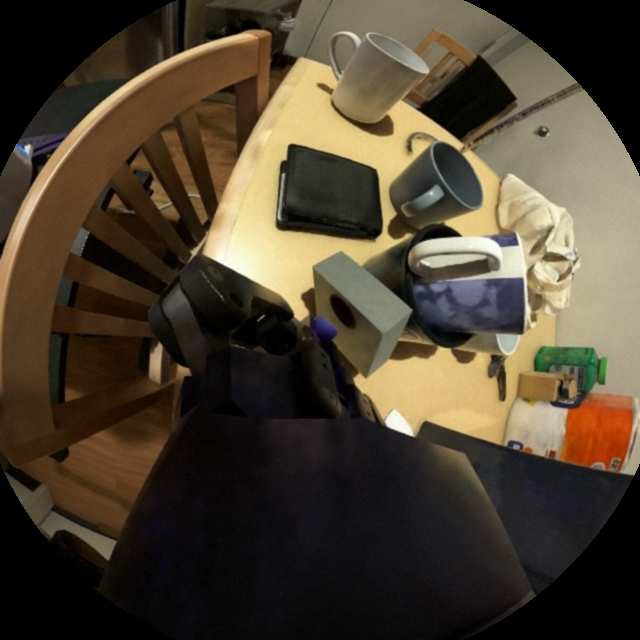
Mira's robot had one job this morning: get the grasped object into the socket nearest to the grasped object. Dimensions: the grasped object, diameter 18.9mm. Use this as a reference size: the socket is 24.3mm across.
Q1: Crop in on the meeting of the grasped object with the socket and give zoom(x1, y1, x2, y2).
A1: zoom(280, 260, 380, 360)
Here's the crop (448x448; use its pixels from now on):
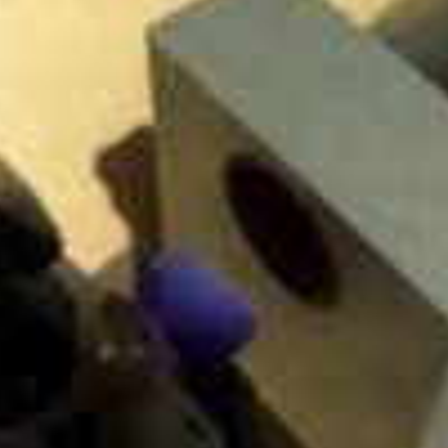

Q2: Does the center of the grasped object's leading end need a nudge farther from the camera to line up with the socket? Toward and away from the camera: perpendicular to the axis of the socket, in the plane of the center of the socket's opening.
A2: No

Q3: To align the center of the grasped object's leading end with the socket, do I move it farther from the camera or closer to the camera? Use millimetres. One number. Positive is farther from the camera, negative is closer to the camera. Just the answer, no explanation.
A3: -6.4

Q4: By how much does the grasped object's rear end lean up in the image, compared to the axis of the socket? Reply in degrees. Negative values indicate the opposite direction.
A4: -11

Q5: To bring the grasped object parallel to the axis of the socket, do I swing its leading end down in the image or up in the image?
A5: Down

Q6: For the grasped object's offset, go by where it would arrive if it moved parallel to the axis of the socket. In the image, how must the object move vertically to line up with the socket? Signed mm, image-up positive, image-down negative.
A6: +1.9 mm
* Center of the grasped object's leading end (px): [210, 294]
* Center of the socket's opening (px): [278, 232]
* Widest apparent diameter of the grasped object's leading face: 122 px
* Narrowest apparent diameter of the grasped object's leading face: 47 px
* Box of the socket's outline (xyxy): [228, 163, 332, 300]
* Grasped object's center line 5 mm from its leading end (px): [189, 316]
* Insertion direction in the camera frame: [0.79, -0.53, 0.30]
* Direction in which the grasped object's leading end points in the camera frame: [0.65, -0.66, 0.38]
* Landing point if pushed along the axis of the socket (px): [272, 251]
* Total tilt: 12 degrees
